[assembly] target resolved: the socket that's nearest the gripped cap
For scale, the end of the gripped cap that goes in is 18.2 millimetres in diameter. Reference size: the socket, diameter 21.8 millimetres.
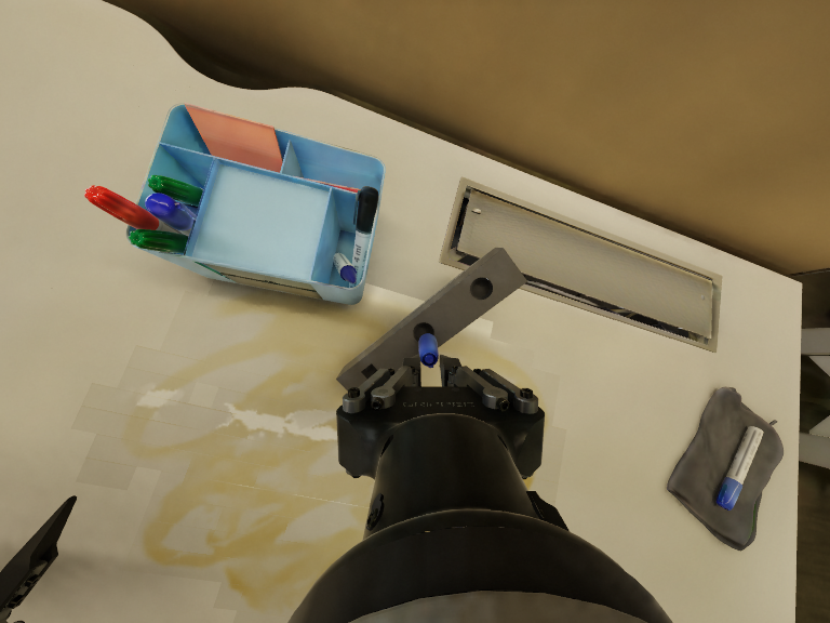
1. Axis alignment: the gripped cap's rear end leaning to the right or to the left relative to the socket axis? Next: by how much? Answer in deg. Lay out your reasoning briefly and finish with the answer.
Leading end at (427, 341)
30 mm back along its center line: (428, 353)
If it were straight, that would be at (428, 353)
The difference has a component of 0.6 px to the right
At about 1.11 px/mm, that's 0.6 / 1.11 = 0.5 mm
Its rear end leans asin(0.5 / 30) = 1° that way, so its leading end points to the left
So: Right, 1°
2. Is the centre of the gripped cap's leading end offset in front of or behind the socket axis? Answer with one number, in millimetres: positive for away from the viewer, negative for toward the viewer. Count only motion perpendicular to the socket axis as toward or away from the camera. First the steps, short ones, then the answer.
Leading end at (427, 341), socket at (423, 332)
Gap along the axis ≈ 2.5 mm
Pushed straight in, it lands at (427, 340)
Its miss has a component of 8.0 px away from the viewer
Scale that way ≈ 0.93 px/mm
Offset = 8.0 / 0.93 = 8.6 mm
So: +8.6
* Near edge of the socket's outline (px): (423, 322)
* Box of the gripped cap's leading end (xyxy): [418, 333, 436, 350]
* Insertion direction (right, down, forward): [0.03, -0.25, 0.97]
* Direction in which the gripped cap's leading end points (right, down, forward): [0.01, -0.24, 0.97]
